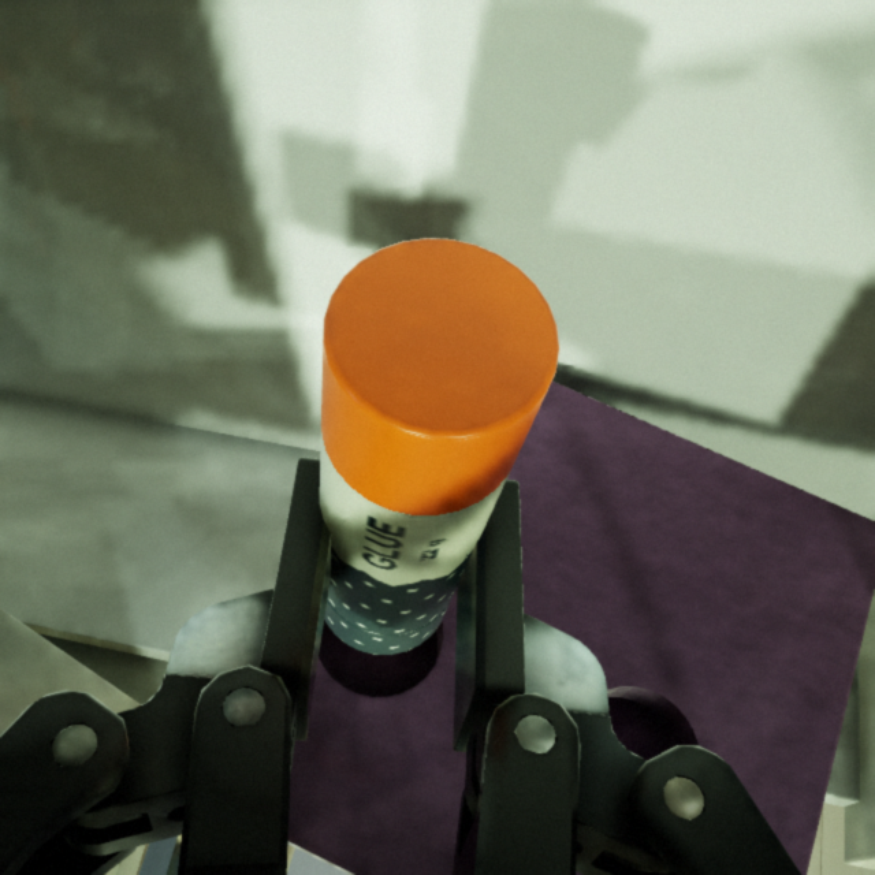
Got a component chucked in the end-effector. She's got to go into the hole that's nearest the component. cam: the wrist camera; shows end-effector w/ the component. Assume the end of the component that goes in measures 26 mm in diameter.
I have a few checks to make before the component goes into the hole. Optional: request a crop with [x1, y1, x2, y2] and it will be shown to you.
[90, 240, 600, 750]
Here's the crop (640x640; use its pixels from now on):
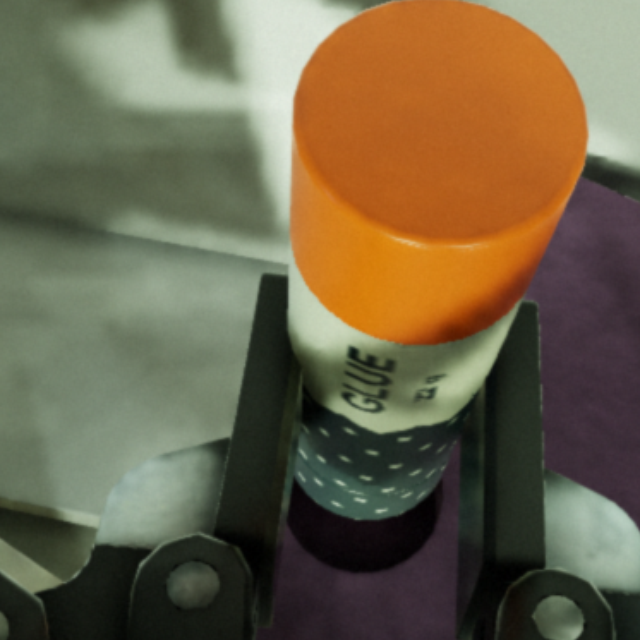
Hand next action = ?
Shift the component 4 mm toward the bottom of the picture. Then guide it straight in.
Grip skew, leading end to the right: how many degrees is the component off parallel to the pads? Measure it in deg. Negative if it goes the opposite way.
1
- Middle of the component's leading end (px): (368,439)
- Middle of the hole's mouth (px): (362,490)
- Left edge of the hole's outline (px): (280,488)
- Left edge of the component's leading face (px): (285,436)
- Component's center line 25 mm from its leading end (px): (378,384)
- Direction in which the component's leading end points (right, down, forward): [-0.11, 0.45, 0.89]
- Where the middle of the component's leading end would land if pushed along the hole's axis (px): (363,468)
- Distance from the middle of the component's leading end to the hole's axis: 4 mm
